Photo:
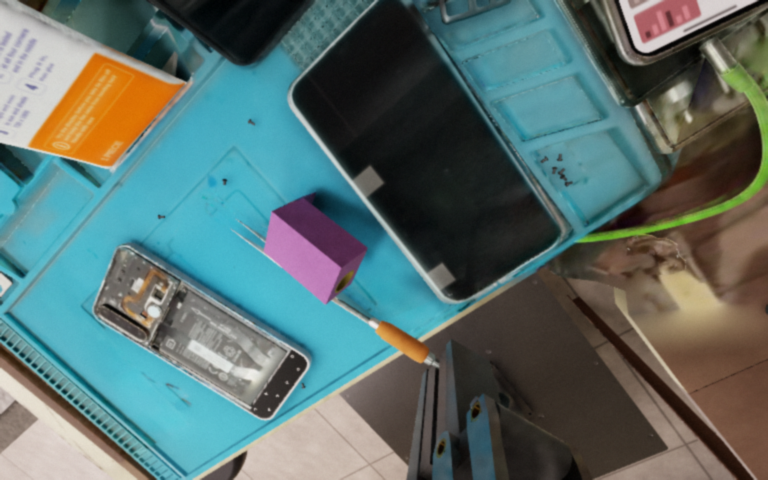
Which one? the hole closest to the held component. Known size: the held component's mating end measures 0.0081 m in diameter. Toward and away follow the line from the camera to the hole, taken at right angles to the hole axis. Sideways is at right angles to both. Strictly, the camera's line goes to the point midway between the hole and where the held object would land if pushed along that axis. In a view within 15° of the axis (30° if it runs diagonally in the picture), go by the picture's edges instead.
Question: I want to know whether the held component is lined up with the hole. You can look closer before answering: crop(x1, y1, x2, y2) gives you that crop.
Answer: crop(290, 240, 410, 360)
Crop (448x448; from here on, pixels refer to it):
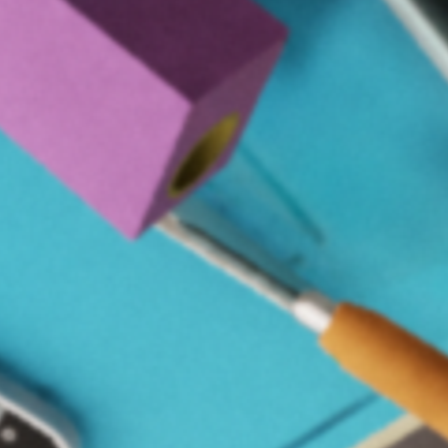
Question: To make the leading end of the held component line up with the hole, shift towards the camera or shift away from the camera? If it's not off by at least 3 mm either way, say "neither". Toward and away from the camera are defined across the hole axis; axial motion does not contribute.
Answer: neither
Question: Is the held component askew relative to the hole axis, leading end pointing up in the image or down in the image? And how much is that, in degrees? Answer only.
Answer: Down, 7°
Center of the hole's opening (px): (204, 155)
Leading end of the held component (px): (177, 222)
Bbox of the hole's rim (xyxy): [173, 119, 234, 191]
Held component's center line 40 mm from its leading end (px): (421, 379)
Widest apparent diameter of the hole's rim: 92 px
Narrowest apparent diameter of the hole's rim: 22 px
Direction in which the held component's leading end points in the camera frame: [-0.85, -0.52, 0.07]
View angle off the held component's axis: 84°
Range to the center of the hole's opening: 17.4 cm
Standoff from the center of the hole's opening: 3 mm
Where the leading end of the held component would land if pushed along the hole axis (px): (159, 208)
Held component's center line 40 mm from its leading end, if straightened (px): (402, 413)
